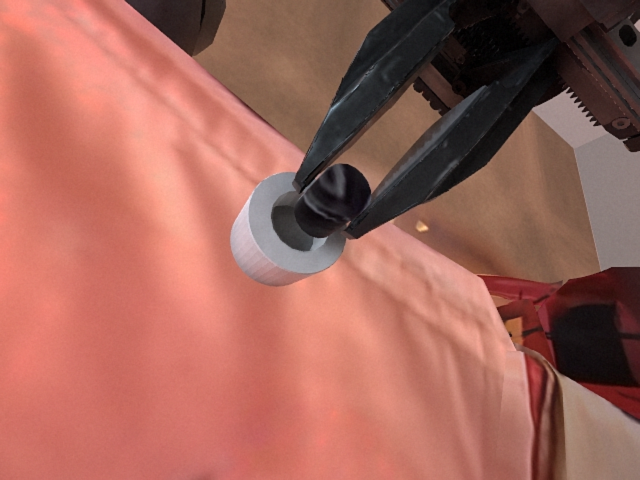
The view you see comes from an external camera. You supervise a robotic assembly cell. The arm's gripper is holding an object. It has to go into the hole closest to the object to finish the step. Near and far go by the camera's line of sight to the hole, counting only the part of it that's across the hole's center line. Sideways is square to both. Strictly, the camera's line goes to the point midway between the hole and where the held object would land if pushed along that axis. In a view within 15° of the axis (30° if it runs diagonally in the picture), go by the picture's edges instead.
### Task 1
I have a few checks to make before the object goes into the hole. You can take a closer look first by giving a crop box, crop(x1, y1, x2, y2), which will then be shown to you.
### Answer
crop(260, 150, 410, 300)
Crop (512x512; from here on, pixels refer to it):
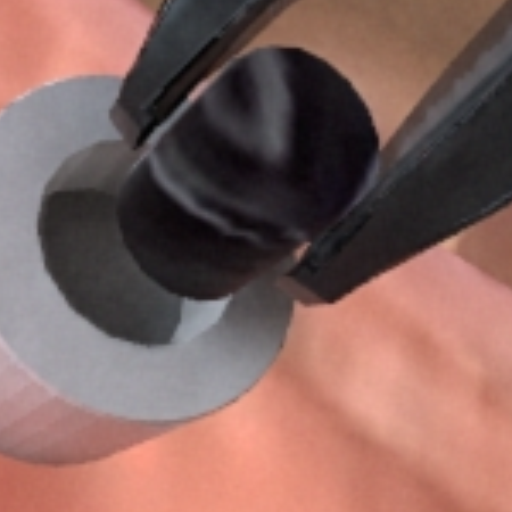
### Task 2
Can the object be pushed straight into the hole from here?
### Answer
Not yet. Tilt the object's back end 3° nearer to the camera, pivoting on its leading end. Then slide it straight in.
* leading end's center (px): (191, 224)
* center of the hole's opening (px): (143, 240)
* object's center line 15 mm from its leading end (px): (283, 145)
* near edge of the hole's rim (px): (65, 302)
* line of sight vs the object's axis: 38°
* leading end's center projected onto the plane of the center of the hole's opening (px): (165, 245)
